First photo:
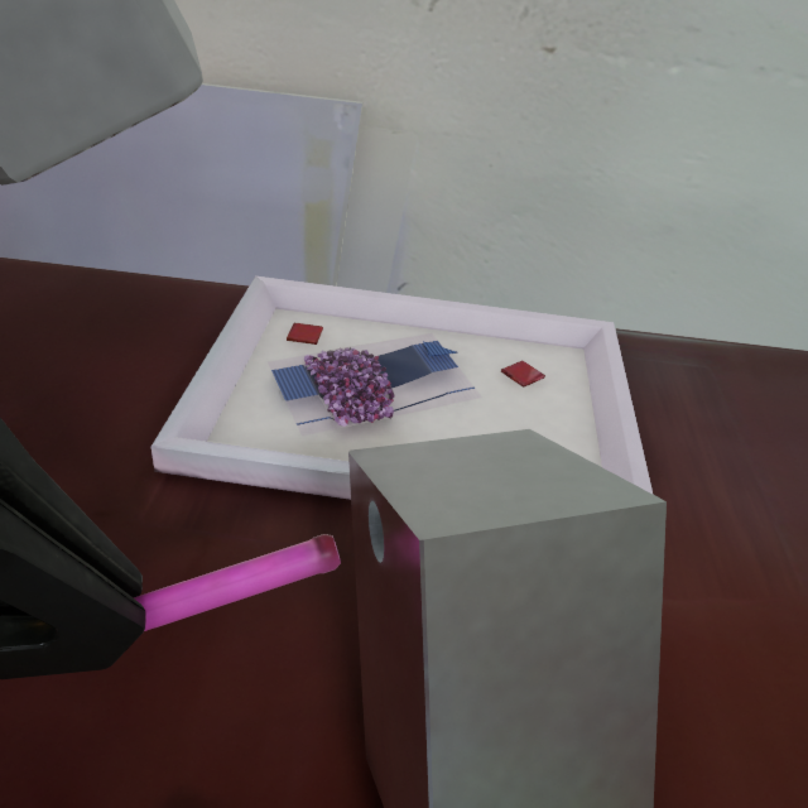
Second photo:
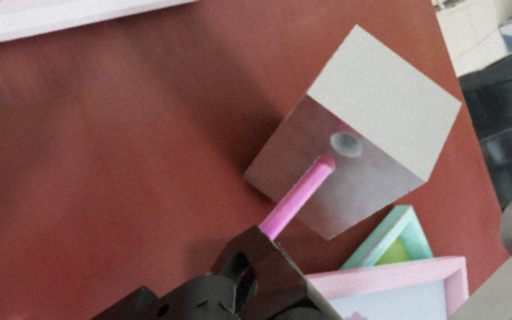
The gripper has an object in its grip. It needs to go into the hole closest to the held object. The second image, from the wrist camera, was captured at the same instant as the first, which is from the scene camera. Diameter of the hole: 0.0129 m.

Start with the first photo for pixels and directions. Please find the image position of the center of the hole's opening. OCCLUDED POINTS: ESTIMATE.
(376, 531)
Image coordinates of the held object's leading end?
(336, 549)
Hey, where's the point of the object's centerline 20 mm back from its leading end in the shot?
(244, 579)
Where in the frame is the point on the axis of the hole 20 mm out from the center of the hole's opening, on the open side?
(280, 545)
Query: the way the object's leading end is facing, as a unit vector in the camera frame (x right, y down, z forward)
[0.95, -0.29, 0.11]
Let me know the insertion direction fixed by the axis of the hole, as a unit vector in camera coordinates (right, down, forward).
[0.96, -0.10, 0.27]
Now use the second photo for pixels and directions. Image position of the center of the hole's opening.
(345, 145)
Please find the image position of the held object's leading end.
(328, 159)
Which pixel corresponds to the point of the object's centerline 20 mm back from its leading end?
(297, 196)
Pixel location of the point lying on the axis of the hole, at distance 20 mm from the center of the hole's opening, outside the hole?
(324, 180)
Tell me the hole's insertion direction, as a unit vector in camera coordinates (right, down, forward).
[0.50, -0.69, 0.52]
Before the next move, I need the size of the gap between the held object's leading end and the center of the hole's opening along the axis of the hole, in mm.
8 mm
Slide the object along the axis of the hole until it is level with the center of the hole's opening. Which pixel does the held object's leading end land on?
(337, 145)
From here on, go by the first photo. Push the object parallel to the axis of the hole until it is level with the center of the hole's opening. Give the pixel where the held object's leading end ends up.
(374, 543)
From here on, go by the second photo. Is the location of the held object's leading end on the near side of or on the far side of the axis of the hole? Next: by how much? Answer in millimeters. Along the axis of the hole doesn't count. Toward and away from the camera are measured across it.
Far side, 3 mm
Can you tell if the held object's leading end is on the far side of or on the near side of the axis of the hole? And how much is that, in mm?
Far side, 3 mm
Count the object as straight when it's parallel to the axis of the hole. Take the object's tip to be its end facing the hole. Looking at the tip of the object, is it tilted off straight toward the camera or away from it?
Toward
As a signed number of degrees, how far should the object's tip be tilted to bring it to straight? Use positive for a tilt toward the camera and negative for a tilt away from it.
-12°
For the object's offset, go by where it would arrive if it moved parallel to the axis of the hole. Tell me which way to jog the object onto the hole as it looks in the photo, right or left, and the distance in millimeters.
Right, 3 millimeters
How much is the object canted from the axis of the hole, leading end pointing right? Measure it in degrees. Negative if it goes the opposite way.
8
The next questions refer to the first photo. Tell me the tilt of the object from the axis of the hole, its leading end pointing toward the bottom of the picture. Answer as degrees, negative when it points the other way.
-9
